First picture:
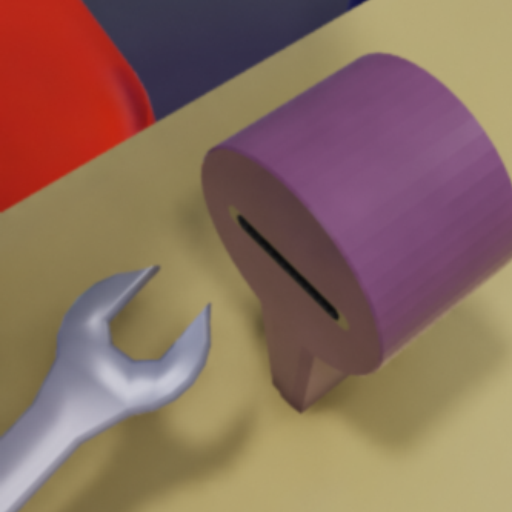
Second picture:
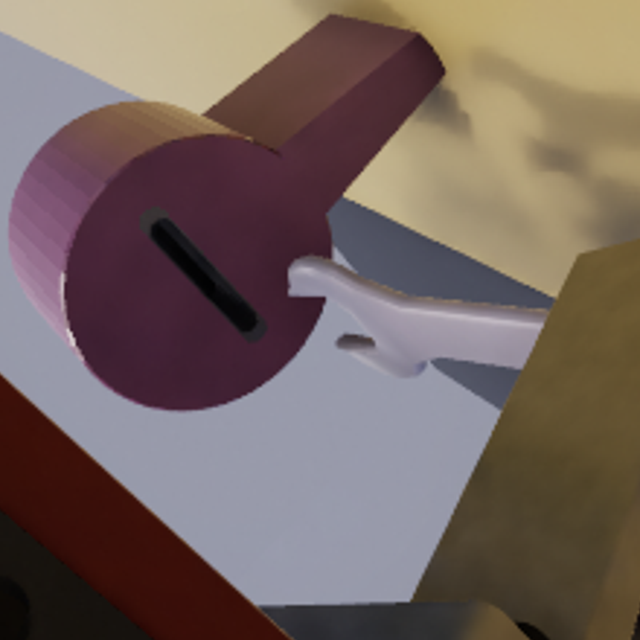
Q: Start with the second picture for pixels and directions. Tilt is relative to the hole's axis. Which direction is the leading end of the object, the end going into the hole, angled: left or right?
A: left
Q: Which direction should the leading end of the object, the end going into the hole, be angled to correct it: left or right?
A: right
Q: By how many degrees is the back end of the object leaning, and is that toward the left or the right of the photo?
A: 4°, toward the right.
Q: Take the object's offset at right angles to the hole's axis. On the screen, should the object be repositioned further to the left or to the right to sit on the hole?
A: It should be repositioned further to the left.
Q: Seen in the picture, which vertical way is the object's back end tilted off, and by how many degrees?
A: Up, 13°
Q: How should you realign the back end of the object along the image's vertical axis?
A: Tilt it down
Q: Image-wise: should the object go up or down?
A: Up
